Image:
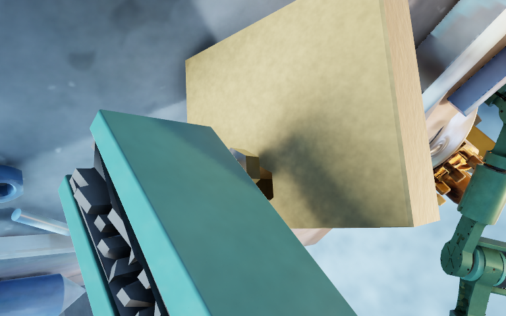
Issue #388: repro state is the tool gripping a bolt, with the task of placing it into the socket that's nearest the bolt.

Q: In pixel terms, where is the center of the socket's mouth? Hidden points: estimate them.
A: [256, 187]

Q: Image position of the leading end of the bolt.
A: [245, 170]

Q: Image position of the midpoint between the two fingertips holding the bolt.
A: [142, 159]

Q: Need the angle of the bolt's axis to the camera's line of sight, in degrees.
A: 42°

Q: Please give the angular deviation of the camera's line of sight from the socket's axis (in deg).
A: 40°

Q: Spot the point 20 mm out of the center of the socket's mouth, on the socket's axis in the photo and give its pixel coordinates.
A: [200, 186]

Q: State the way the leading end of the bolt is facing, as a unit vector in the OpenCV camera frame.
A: [0.66, 0.07, 0.75]

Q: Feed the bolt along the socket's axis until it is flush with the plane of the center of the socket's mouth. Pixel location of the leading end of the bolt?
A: [262, 171]

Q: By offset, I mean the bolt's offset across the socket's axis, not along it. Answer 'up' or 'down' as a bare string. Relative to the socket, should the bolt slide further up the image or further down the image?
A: down

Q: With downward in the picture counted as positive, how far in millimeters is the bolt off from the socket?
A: -4.4 mm
